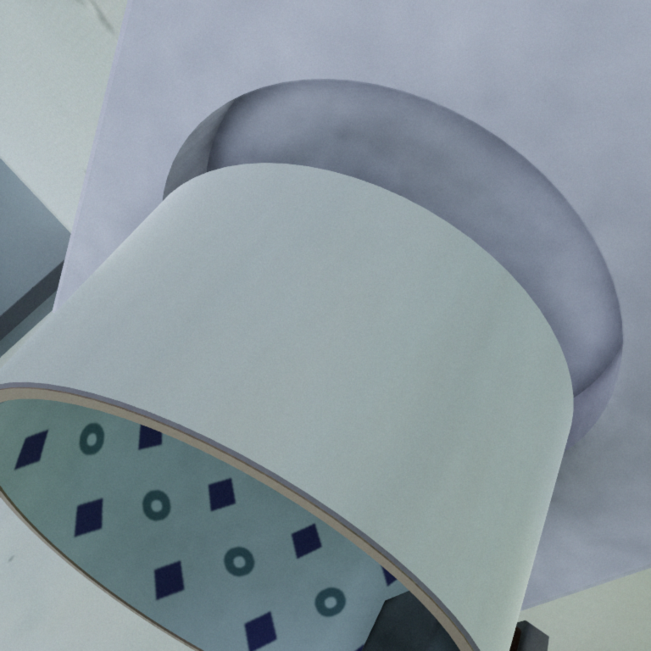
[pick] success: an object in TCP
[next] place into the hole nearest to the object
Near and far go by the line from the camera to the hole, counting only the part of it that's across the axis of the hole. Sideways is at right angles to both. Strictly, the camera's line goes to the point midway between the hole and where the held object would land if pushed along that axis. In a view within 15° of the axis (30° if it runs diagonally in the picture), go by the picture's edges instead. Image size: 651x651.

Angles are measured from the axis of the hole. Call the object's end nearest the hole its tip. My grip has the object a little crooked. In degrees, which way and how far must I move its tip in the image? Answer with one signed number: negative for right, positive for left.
-2°
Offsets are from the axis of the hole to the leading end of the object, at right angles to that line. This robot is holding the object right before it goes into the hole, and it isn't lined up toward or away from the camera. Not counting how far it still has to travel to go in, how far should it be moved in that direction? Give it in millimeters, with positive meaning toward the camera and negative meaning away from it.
+5.0 mm
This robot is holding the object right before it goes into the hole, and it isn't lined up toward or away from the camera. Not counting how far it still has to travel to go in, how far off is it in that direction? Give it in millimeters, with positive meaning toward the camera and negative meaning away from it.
-5.0 mm
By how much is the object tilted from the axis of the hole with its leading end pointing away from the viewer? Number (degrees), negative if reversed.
-4
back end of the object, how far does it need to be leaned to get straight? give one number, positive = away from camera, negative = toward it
-4°
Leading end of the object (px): x=337, y=360
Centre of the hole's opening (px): x=364, y=315
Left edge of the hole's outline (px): x=163, y=185
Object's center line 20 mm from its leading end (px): x=286, y=448
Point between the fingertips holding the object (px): x=456, y=635
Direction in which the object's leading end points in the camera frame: [0.42, -0.68, 0.61]
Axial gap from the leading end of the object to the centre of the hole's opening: 7.9 mm
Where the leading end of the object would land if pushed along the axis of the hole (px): x=355, y=332
